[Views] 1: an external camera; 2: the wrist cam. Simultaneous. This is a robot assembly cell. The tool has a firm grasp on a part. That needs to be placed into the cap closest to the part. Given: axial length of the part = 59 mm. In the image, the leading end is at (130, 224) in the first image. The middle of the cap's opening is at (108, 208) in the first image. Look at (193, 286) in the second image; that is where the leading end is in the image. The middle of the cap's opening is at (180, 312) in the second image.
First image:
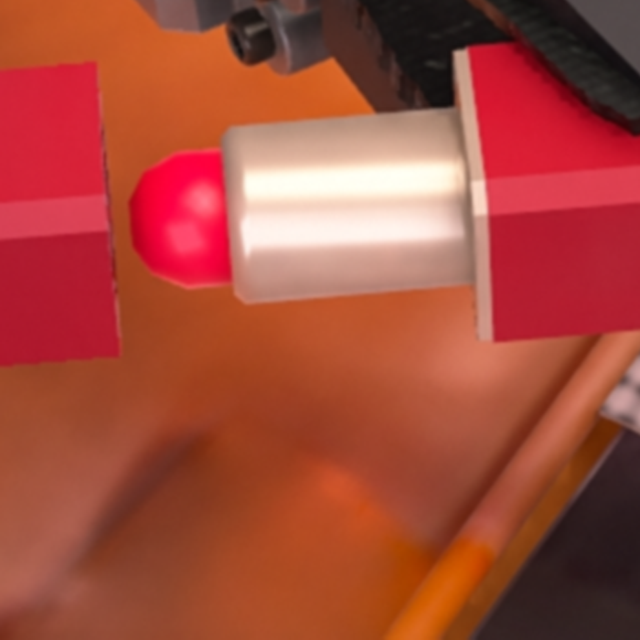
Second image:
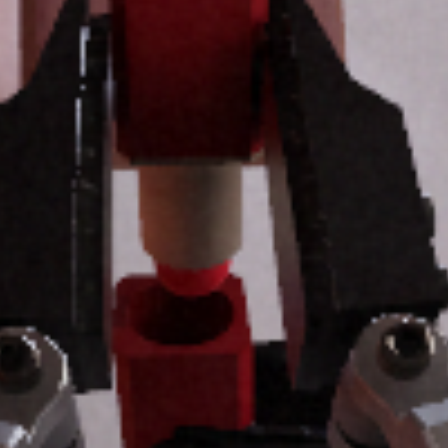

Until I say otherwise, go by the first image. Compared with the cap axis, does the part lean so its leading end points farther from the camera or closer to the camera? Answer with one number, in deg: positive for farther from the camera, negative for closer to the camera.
0
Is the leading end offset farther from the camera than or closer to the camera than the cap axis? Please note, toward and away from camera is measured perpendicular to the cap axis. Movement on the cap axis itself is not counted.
closer
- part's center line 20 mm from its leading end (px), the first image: (357, 204)
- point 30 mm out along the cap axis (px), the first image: (446, 180)
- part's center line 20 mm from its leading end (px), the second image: (190, 183)
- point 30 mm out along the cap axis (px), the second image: (174, 151)
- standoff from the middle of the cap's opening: 1.9 mm
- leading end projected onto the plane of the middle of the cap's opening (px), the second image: (193, 295)
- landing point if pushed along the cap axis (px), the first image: (109, 226)
